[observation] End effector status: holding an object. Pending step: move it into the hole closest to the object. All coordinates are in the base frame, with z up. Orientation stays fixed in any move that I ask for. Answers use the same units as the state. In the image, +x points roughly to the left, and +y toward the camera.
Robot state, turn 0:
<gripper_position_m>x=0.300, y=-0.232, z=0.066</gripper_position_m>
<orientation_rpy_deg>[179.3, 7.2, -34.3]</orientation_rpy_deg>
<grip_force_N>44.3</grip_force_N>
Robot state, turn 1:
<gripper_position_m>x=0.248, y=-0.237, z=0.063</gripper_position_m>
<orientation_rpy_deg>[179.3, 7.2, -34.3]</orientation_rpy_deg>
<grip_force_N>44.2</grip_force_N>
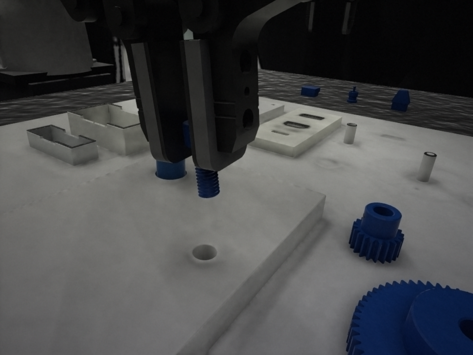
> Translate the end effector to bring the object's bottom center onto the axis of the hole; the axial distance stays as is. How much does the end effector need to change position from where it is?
x=0.001, y=0.005, z=0.000
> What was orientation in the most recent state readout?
[179.3, 7.2, -34.3]
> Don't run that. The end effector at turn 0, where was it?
x=0.300, y=-0.232, z=0.066
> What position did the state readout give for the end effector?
x=0.248, y=-0.237, z=0.063
